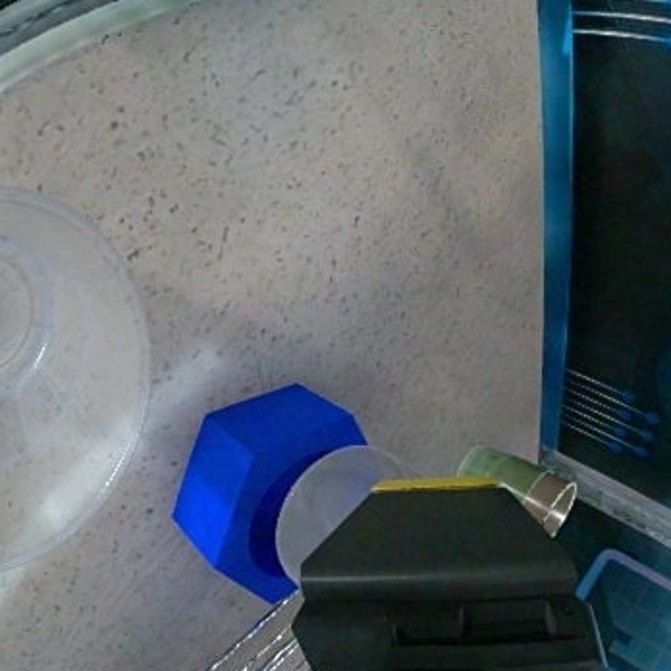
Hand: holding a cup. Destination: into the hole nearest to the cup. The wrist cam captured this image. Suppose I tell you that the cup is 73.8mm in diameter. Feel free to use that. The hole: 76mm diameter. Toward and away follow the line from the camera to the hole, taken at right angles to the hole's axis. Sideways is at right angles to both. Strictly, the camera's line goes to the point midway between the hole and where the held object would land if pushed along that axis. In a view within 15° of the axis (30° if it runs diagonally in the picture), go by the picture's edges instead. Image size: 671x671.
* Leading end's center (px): (348, 522)
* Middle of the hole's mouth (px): (308, 517)
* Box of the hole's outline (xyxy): [248, 451, 360, 577]
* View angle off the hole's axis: 54°
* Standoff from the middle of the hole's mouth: 31.9 mm
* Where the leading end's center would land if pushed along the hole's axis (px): (305, 489)
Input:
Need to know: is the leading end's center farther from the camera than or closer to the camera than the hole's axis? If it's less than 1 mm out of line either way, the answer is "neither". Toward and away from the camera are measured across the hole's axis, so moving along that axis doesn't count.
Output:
Closer
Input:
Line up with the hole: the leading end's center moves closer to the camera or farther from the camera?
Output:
Farther
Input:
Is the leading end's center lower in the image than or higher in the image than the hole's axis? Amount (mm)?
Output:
Higher, 10.0 mm
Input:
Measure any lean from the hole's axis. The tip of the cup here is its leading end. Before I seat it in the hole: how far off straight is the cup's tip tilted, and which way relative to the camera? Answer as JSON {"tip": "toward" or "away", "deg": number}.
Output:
{"tip": "away", "deg": 15}
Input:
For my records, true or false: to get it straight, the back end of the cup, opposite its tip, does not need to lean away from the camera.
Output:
False
